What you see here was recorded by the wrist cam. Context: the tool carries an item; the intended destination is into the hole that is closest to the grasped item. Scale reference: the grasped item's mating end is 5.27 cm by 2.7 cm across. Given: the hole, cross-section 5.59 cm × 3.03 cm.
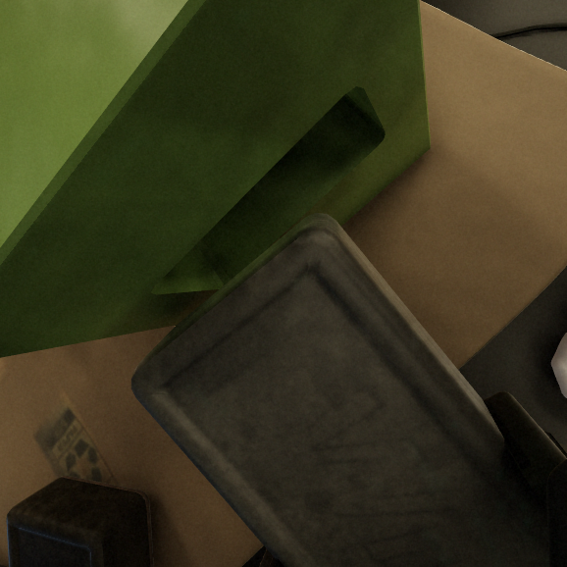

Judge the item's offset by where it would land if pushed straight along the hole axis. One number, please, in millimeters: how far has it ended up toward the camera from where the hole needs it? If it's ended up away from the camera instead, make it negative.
-2.7 mm
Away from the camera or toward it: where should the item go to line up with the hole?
Toward it
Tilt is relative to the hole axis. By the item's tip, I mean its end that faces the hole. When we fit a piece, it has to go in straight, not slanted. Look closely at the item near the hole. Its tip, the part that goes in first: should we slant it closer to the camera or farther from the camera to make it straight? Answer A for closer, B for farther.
B
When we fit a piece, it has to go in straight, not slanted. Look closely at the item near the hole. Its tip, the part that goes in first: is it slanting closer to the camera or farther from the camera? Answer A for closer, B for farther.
A
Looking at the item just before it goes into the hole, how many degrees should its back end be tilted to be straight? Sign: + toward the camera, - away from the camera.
+21.5°
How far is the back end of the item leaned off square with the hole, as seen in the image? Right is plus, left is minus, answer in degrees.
2.8°
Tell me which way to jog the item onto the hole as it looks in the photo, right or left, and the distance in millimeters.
Right, 17.4 millimeters
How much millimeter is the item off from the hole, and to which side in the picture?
17.4 mm to the left
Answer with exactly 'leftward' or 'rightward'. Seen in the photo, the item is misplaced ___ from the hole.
leftward
